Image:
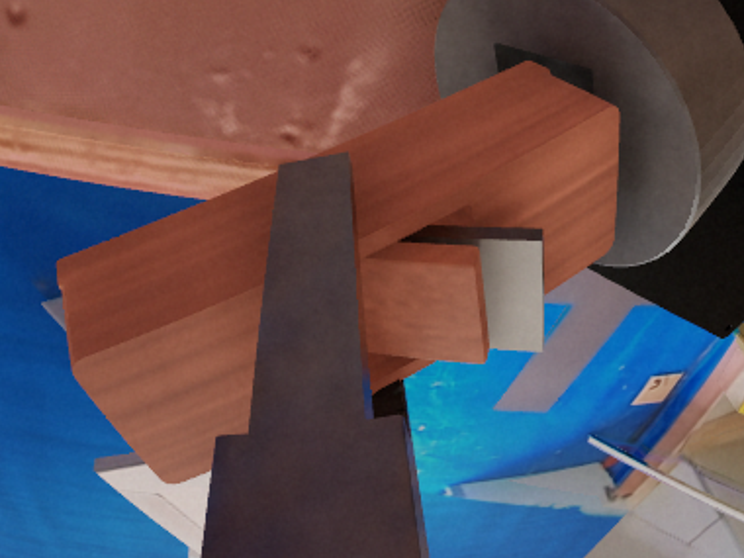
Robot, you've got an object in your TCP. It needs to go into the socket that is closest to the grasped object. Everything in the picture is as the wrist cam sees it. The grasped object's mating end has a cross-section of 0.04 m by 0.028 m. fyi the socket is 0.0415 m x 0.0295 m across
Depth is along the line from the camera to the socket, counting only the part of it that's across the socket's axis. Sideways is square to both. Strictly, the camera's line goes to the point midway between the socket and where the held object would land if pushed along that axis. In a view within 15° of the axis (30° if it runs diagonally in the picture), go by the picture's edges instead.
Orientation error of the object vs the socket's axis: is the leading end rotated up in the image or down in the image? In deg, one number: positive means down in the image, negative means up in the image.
8
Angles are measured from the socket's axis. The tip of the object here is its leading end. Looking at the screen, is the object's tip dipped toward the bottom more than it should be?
Yes
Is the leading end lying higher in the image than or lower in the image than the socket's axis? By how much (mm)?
8.2 mm lower
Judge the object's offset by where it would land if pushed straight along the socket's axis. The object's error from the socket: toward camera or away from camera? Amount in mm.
Toward camera, 7.9 mm.
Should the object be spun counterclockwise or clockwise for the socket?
Counterclockwise
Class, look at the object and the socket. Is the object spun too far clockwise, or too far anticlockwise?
clockwise
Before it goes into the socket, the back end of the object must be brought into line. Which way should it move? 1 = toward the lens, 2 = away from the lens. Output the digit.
1
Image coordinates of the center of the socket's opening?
(548, 130)
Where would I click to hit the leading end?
(573, 154)
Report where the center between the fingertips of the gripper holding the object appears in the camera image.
(346, 271)
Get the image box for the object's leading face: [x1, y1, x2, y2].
[528, 57, 619, 248]
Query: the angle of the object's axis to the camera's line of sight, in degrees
57
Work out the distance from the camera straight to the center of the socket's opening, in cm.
15.5 cm
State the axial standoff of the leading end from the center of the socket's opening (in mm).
4.9
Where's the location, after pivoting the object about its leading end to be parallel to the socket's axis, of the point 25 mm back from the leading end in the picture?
(498, 215)
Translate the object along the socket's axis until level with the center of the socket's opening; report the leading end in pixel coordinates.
(585, 143)
